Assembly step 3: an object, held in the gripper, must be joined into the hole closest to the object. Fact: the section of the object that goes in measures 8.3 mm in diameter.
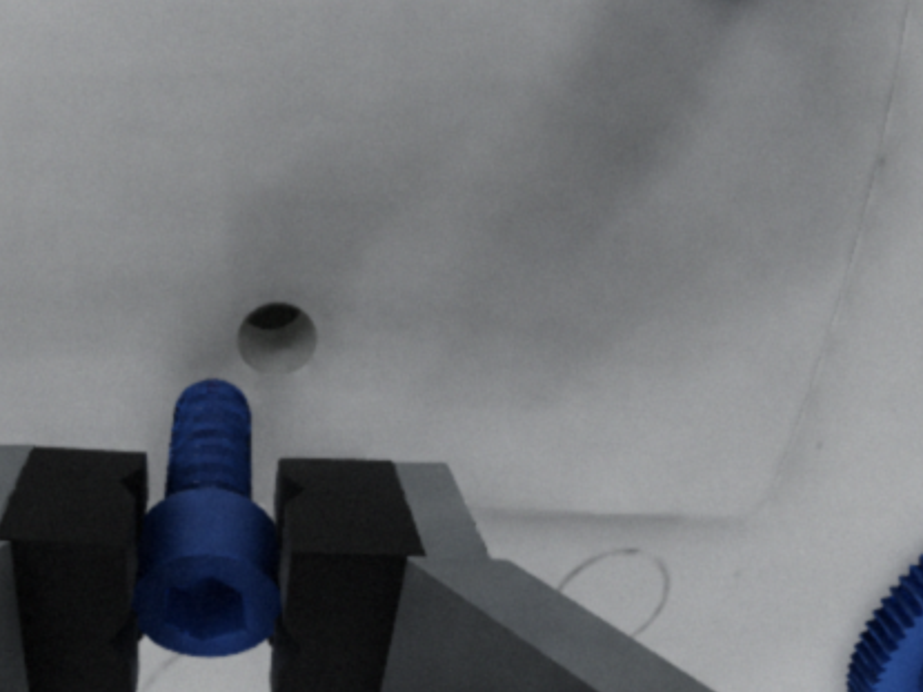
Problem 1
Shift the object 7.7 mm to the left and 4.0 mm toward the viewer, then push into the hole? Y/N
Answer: No. That move goes the wrong way. Swing the object's rear end 6 degrees toward the viewer, pivoting on its leading end. Shift the object 7.7 mm to the right and 4.0 mm toward the viewer. Then guide it straight in.
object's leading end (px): [213, 411]
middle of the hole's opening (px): [277, 340]
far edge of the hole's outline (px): [279, 376]
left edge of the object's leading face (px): [174, 413]
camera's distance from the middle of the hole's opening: 9.8 cm
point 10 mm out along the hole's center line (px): [283, 378]
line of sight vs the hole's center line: 24 degrees
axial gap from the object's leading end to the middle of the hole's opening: 8.4 mm
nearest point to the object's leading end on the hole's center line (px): [282, 372]
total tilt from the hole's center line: 6 degrees
